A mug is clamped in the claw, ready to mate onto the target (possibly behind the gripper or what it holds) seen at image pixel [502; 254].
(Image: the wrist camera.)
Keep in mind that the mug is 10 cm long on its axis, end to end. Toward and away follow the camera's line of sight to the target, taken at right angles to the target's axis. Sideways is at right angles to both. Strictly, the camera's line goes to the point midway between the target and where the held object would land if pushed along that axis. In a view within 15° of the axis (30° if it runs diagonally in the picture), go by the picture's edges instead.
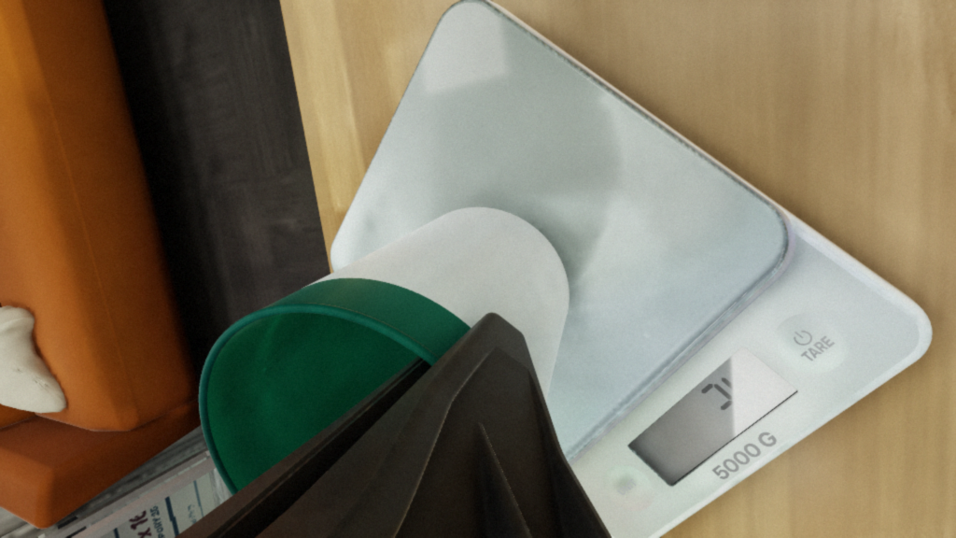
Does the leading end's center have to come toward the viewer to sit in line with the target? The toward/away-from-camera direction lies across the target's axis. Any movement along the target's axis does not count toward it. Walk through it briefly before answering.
Leading end at [485, 288], target at [502, 254]
Gap along the axis ≈ 14.3 mm
Pushed straight on, it lands at [501, 279]
Its miss has a component of 11.2 px away from the viewer
Scale that way ≈ 2.11 px/mm
Offset = 11.2 / 2.11 = 5.3 mm
=> Yes
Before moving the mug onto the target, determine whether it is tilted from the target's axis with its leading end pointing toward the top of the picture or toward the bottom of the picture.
Up
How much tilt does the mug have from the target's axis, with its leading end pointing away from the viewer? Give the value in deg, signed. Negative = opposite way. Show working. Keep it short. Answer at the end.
Leading end at [485, 288]
50 mm back along its center line: [436, 351]
If it were straight, that would be at [408, 329]
The difference has a component of 12.9 px toward the viewer
At about 2.53 px/mm, that's 12.9 / 2.53 = 5.1 mm
Its rear end leans asin(5.1 / 50) = 6° that way, so its leading end points away from the viewer
=> 6
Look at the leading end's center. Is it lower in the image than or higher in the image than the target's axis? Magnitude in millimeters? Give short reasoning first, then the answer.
Leading end at [485, 288], target at [502, 254]
Gap along the axis ≈ 14.3 mm
Pushed straight on, it lands at [501, 279]
Its miss has a component of 22.0 px toward the bottom of the picture
Scale that way ≈ 2.42 px/mm
Offset = 22.0 / 2.42 = 9.1 mm
=> Lower, 9.1 mm
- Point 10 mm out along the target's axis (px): [490, 259]
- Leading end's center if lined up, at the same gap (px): [485, 262]
